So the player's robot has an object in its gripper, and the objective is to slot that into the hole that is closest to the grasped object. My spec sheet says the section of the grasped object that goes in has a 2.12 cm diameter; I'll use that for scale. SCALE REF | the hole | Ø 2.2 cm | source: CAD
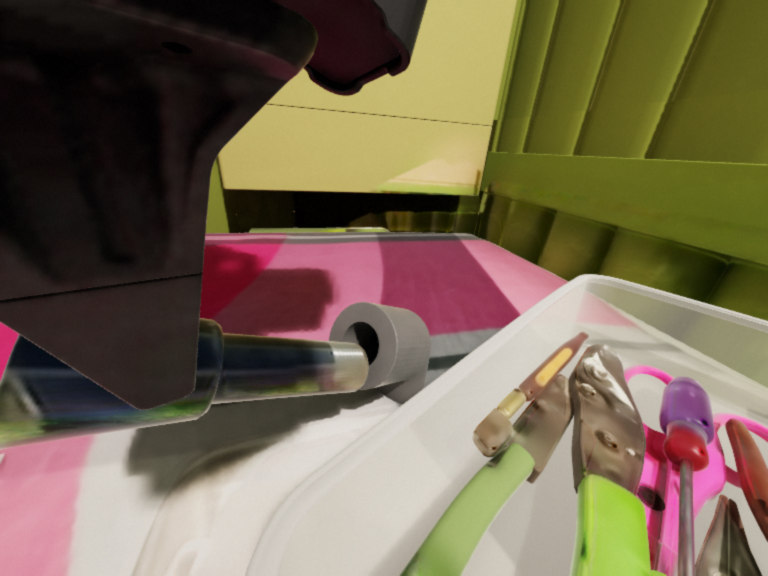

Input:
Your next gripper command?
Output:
Tilt the object's tail end 5° toward the bottom of the picture and 14° toward the viewer, pivoting on its leading end. Shift the object 0.010 m toward the top of the picture and 0.003 m away from the viewer. Then slide it straight in.
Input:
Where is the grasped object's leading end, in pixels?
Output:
(354, 366)
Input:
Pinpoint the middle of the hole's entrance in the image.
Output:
(359, 344)
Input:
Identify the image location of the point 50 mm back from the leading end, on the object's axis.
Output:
(234, 366)
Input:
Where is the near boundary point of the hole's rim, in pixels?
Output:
(378, 342)
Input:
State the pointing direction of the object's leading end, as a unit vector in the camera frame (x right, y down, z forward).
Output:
[0.73, 0.18, 0.66]
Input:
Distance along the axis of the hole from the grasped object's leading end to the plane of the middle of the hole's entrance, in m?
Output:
0.008 m
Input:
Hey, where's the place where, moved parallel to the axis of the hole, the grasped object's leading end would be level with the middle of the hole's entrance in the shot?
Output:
(365, 365)
